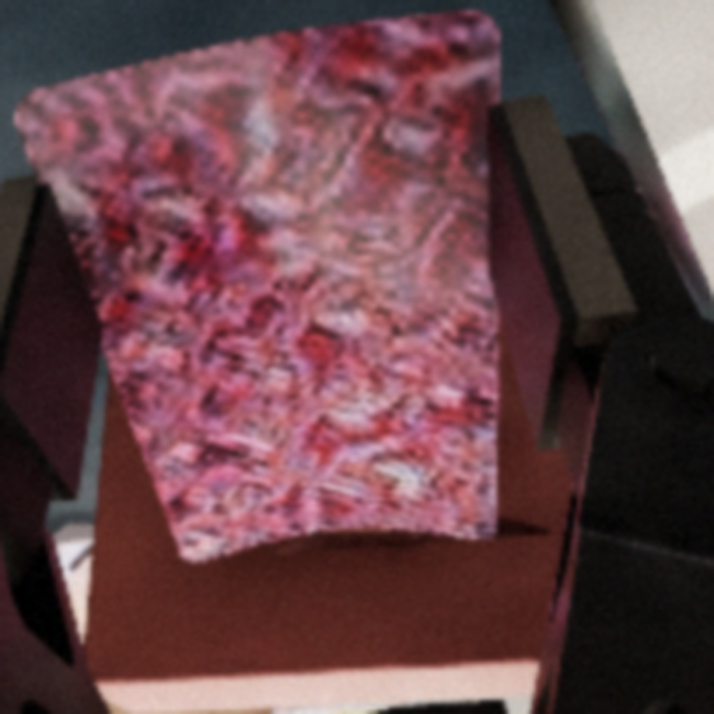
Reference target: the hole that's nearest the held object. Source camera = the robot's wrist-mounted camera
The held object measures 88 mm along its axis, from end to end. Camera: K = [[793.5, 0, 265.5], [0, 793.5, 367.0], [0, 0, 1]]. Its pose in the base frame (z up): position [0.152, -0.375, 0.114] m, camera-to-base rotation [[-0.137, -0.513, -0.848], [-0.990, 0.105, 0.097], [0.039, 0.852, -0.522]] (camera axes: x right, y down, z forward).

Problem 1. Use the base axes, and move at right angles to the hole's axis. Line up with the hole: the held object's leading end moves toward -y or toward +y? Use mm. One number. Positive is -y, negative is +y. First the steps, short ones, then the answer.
Move to the right ≈ 14.0 mm, along [0.00, -1.00, 0.05]
Move further from the camera ≈ 12.3 mm, along [0.00, -0.05, -1.00]
y: 14.0 × -1.0 + 12.3 × -0.05 = -14.6 mm
Final answer: 14.6

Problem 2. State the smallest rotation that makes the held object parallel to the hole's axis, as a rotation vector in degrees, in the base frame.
[0, -20, -2]

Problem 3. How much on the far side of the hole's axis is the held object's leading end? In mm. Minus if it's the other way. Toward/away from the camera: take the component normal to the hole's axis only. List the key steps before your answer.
Leading end at (337,540), hole at (407,524)
Gap along the axis ≈ 27.2 mm
Pushed straight in, it lands at (344,583)
Its miss has a component of 56.6 px nearer to the camera
Scale that way ≈ 4.59 px/mm
Offset = 56.6 / 4.59 = 12.3 mm
Final answer: -12.3

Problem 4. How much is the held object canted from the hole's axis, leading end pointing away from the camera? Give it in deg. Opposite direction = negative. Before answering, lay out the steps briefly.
If it were straight, the held object would be seen about 19° from end-on
It's seen about 39° from end-on
Its back end leans 39 - 19 = 20° further from the camera, so its leading end points nearer to the camera
Final answer: -20

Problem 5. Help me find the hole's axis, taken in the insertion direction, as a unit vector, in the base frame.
[-1.00, 0.00, 0.00]

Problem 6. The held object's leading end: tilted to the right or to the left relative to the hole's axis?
right
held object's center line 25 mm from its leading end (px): (318,442)
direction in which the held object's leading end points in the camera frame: [0.17, 0.77, 0.61]
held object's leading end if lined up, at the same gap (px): (409,474)
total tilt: 20°
